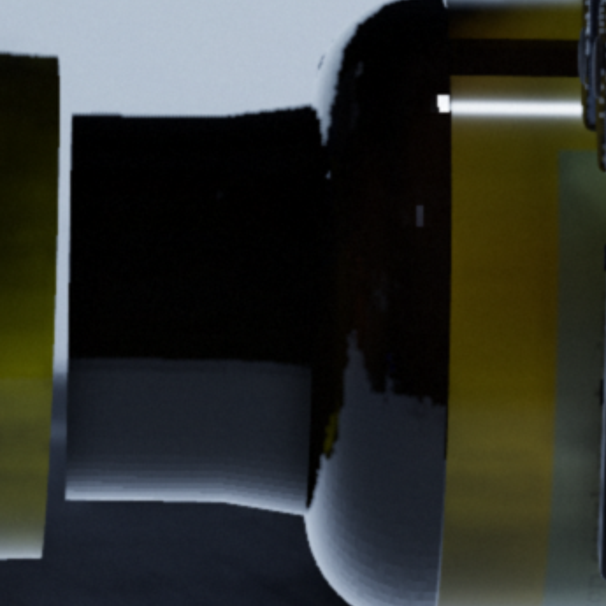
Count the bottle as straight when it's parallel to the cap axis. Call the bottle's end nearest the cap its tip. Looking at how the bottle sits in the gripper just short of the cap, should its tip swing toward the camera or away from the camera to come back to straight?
Its tip should swing 2° toward the camera.
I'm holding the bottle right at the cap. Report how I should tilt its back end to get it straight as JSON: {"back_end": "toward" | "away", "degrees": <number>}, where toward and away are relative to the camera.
{"back_end": "away", "degrees": 2}
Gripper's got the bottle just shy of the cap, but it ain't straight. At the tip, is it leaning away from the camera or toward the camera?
Away
